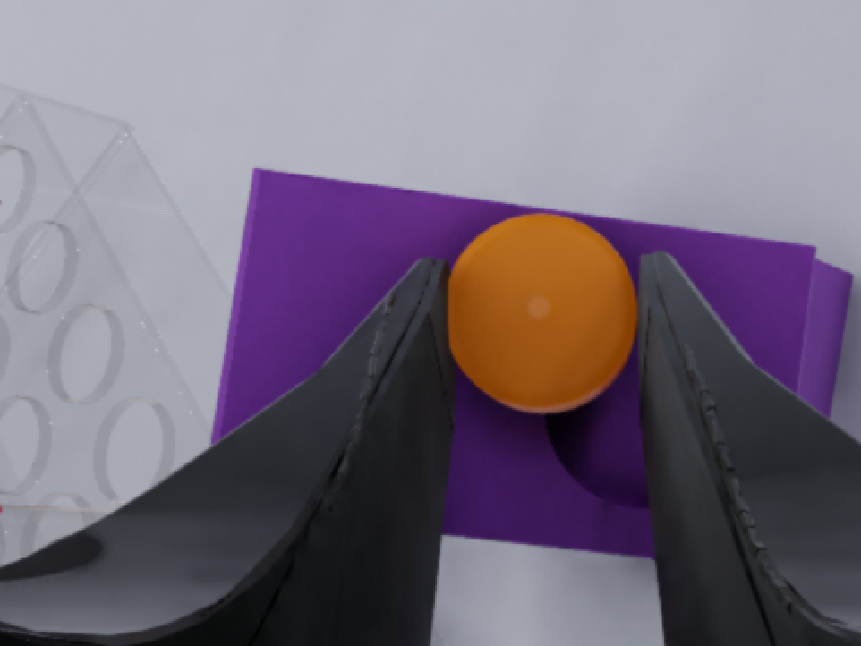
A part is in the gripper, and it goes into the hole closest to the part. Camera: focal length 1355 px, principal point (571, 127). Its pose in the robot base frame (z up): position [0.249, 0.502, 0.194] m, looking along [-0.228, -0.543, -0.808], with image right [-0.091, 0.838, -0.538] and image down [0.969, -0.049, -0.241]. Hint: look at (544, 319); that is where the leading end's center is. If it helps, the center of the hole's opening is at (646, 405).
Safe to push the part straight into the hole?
No. Tilt the part's rear end 8 deg right and 11 deg toward the bottom of the picture, pivoting on its leading end. Move the part 12 mm right and 10 mm toward the bottom of the picture. Then push it straight in.
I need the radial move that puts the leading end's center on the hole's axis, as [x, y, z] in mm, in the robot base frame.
[8.8, 9.3, -9.5]
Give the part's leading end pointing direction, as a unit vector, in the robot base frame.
[0.02, -0.51, -0.86]
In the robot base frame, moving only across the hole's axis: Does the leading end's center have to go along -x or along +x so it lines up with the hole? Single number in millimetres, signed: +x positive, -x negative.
9
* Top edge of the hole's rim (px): (645, 302)
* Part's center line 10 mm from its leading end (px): (539, 308)
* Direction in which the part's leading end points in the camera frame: [0.03, 0.25, 0.97]
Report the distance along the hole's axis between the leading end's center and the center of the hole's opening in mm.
Can't tell exactly from nearly end-on: about 0 to 8 mm. A look from the side would settle it.
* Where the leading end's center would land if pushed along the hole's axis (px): (541, 317)
